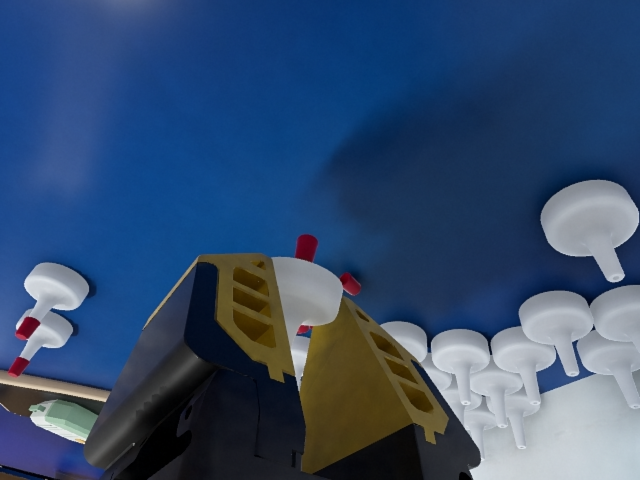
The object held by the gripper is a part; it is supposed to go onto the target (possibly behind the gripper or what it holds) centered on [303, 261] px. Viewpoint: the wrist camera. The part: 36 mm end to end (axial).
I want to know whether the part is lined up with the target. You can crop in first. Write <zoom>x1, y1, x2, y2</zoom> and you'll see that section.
<zoom>240, 220, 390, 370</zoom>
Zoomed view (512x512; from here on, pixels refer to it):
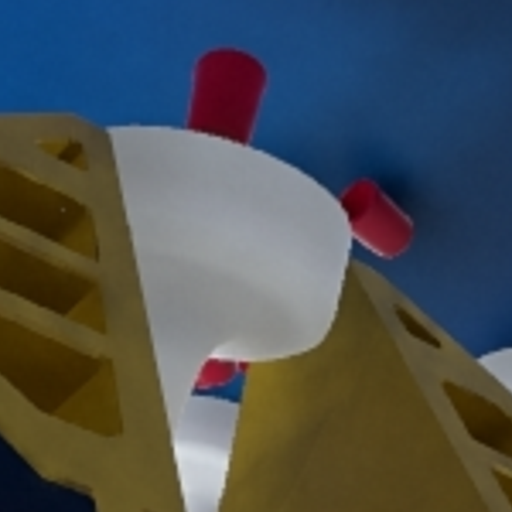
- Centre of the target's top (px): [216, 142]
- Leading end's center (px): [204, 204]
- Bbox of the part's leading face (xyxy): [58, 124, 352, 271]
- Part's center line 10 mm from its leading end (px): [179, 289]
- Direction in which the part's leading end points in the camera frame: [0.23, -0.83, 0.50]
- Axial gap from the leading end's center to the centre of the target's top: 0.0071 m
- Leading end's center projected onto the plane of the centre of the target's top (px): [214, 154]
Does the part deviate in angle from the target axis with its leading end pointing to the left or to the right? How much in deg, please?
4° right
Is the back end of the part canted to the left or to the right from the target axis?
Left
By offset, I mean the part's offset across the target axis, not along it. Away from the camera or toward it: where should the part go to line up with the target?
Toward it
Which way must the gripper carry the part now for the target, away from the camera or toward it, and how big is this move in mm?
Toward the camera, 2.0 mm.
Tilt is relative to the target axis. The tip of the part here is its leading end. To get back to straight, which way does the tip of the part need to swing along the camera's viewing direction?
Away from the camera
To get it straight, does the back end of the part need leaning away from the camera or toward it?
Toward the camera
